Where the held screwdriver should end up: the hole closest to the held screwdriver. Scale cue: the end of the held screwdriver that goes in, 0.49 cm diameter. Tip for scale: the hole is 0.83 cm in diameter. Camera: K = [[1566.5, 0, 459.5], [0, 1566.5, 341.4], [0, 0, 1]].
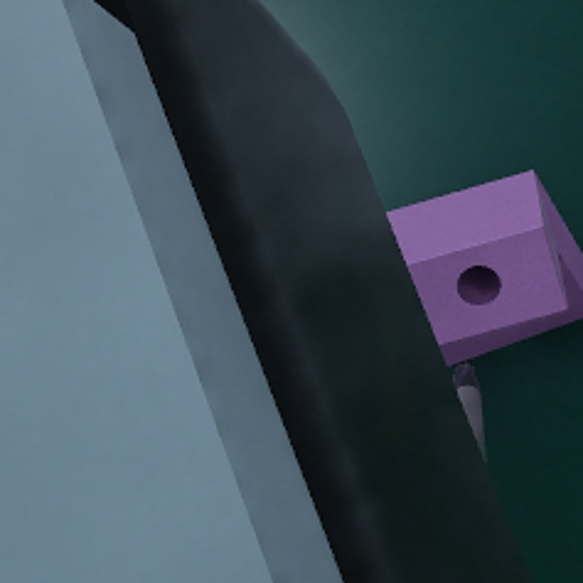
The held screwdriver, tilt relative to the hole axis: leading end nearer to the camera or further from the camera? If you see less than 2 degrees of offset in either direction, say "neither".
further
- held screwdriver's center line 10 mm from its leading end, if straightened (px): (466, 394)
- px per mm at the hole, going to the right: 5.3
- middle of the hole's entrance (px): (478, 285)
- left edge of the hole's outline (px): (456, 287)
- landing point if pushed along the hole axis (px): (461, 310)
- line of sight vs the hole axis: 26 degrees
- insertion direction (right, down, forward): [-0.02, -0.47, 0.88]
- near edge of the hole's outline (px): (477, 265)
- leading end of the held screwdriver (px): (464, 366)
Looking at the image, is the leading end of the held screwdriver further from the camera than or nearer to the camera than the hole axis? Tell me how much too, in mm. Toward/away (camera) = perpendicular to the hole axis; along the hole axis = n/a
4.9 mm further
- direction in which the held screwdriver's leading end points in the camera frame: [-0.01, -0.38, 0.93]
